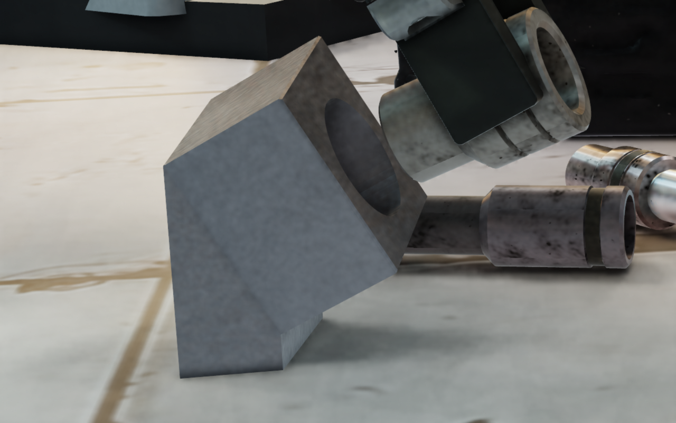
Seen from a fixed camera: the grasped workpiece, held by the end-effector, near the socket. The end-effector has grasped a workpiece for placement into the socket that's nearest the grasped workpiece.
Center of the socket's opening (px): [363, 156]
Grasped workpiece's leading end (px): [402, 138]
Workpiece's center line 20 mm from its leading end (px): [475, 105]
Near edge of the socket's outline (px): [342, 168]
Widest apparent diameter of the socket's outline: 132 px
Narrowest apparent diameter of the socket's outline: 46 px
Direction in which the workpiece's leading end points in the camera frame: [-0.85, 0.37, 0.38]

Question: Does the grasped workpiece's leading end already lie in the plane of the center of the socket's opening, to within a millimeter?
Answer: No
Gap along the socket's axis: 1.19 cm
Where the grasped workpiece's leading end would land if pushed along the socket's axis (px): [361, 161]
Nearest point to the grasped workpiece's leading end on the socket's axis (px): [403, 134]

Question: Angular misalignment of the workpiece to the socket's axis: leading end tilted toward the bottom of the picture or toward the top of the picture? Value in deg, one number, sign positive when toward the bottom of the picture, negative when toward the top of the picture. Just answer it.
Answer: -5

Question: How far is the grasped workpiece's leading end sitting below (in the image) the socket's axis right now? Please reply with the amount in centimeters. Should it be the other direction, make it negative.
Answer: +0.08

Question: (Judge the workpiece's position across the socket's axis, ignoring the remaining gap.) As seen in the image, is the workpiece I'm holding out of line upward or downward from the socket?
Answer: downward

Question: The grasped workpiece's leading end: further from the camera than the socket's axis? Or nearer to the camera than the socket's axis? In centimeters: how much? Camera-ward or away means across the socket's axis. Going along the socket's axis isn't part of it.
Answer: 0.27 cm nearer

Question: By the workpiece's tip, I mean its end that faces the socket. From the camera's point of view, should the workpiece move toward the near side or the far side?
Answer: Toward the far side.
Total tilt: 5°
